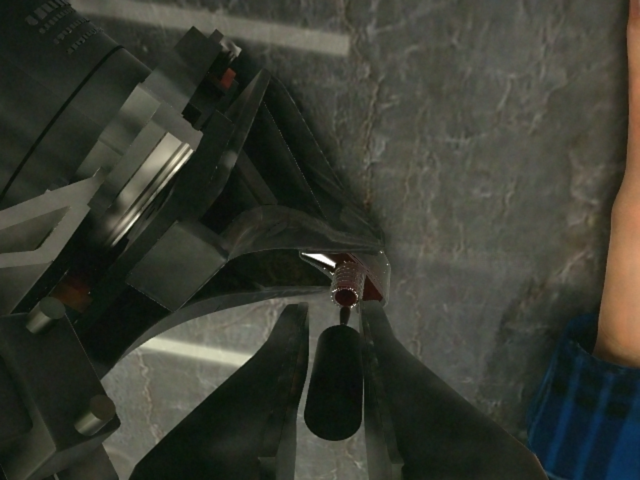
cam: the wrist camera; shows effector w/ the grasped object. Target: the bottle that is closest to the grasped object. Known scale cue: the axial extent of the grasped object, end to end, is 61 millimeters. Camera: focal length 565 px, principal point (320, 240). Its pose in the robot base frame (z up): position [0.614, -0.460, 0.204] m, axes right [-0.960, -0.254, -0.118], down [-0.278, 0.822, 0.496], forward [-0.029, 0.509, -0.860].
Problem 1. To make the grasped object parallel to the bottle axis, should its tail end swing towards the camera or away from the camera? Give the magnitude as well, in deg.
Away, 10°
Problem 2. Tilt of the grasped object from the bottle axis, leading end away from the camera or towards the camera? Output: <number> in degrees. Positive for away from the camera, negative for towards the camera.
10
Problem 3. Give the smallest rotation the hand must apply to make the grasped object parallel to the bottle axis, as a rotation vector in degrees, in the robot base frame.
[-10, -1, 0]
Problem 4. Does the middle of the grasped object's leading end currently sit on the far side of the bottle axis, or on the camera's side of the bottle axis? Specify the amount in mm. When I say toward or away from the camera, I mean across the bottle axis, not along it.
Far side, 4.6 mm
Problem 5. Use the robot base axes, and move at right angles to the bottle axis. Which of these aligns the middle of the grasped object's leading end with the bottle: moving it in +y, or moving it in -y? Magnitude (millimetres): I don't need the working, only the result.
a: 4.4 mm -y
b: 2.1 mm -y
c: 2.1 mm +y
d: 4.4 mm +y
a
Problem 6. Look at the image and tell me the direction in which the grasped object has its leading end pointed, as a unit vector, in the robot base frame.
[-0.02, 0.17, -0.98]
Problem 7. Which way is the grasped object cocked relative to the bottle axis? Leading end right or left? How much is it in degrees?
0°
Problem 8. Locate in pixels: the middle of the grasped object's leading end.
(345, 309)
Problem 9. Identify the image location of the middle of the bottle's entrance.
(345, 297)
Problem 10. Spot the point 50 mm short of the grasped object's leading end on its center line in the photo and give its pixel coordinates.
(336, 393)
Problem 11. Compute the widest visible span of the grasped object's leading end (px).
11 px
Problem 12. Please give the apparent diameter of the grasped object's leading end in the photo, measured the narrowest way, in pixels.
10 px
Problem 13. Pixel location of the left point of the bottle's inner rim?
(335, 296)
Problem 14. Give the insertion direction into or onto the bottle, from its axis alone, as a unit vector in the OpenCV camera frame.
[0.12, -0.50, 0.86]
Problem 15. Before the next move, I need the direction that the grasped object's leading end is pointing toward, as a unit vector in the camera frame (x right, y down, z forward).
[0.09, -0.34, 0.94]
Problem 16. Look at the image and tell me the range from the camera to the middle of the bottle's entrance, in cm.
20.2 cm
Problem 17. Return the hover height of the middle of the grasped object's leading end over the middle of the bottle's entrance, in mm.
1.0 mm
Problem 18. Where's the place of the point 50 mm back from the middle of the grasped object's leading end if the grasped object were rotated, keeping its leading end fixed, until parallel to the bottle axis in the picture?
(331, 416)
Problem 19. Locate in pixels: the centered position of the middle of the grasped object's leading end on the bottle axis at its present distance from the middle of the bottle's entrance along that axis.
(345, 299)
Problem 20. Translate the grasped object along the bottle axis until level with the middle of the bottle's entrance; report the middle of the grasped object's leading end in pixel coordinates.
(345, 308)
